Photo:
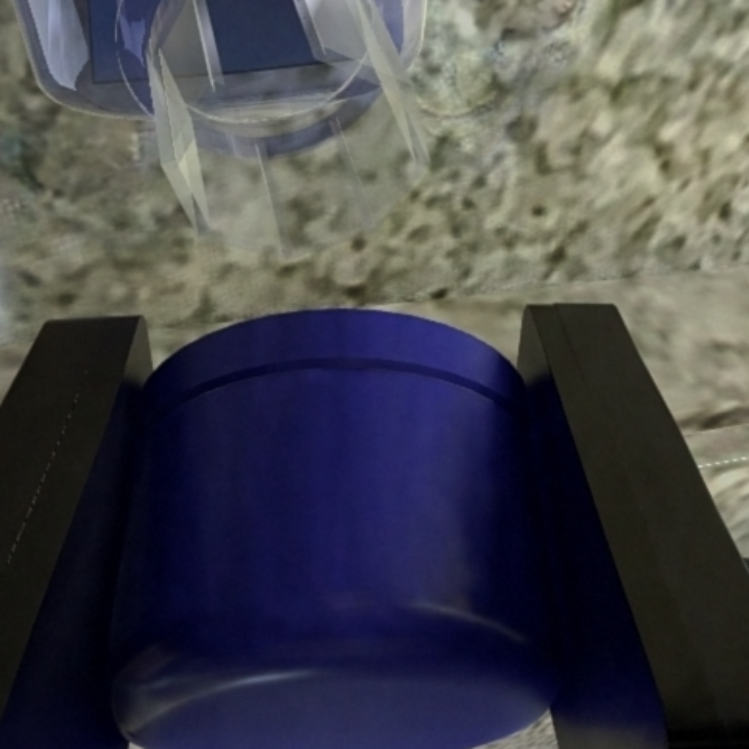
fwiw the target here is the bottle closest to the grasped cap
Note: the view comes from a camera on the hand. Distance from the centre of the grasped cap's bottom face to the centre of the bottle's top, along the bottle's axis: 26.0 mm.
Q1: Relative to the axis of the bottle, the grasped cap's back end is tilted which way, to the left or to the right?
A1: Left
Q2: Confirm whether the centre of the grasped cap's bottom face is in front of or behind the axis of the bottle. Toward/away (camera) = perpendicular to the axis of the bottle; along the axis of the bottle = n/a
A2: Behind
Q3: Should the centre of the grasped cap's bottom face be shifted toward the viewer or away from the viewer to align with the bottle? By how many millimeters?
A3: 5.3 mm toward
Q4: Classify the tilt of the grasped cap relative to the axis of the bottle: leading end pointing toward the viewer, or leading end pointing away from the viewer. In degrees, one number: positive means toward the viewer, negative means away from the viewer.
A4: 1.5
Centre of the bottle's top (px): (303, 164)
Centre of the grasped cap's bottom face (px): (336, 425)
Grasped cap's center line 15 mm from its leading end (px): (337, 613)
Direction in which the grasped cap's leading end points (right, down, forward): [-0.07, -0.76, 0.65]
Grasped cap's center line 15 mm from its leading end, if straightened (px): (382, 601)
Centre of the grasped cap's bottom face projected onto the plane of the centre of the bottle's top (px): (281, 211)
